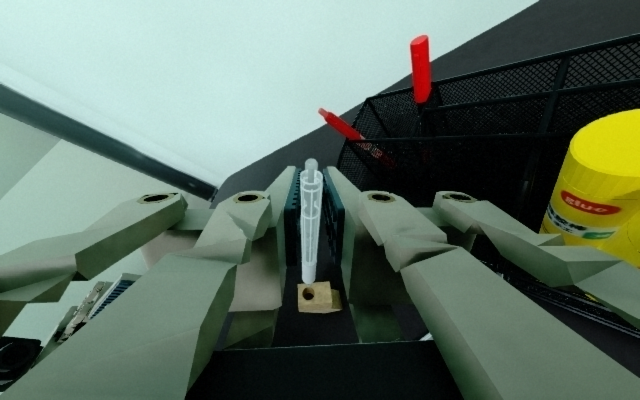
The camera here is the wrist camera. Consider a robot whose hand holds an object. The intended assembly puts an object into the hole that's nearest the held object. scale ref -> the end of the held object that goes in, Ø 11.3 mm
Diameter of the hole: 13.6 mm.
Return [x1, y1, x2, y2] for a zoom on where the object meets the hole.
[260, 230, 360, 330]
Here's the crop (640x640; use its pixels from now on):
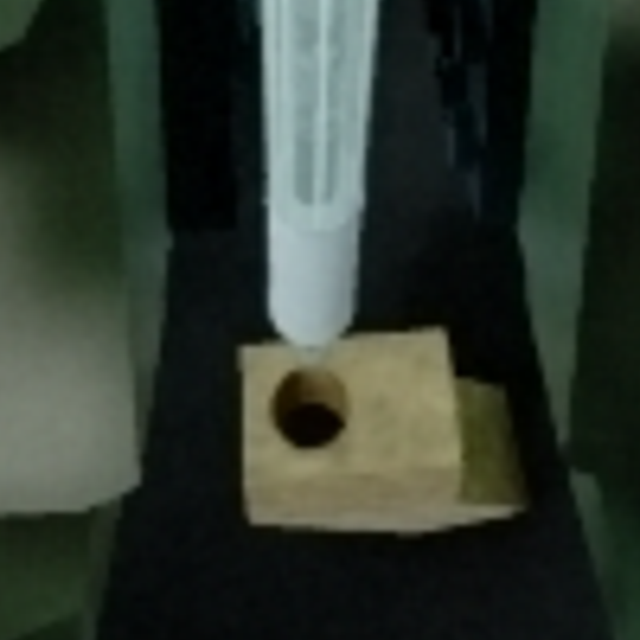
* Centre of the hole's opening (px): (310, 406)
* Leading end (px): (311, 351)
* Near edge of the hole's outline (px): (311, 449)
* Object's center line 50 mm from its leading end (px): (314, 204)
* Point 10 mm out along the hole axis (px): (309, 384)
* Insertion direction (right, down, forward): [-0.03, 0.71, 0.71]
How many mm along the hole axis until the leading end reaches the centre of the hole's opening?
Unclear from this far: about 25 to 50 mm. A closer look would settle it.
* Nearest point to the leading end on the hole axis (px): (308, 335)
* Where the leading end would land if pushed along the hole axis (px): (313, 421)
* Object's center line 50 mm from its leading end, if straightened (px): (307, 193)
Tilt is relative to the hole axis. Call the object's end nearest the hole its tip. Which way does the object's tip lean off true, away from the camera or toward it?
Away
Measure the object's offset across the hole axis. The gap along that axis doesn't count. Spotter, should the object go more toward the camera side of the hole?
No
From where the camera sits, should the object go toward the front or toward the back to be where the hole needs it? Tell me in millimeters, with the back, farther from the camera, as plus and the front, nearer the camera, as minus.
+2.5 mm
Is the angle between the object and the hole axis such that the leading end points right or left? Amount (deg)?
Left, 1°
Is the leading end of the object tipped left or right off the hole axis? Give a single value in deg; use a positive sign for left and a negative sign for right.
1
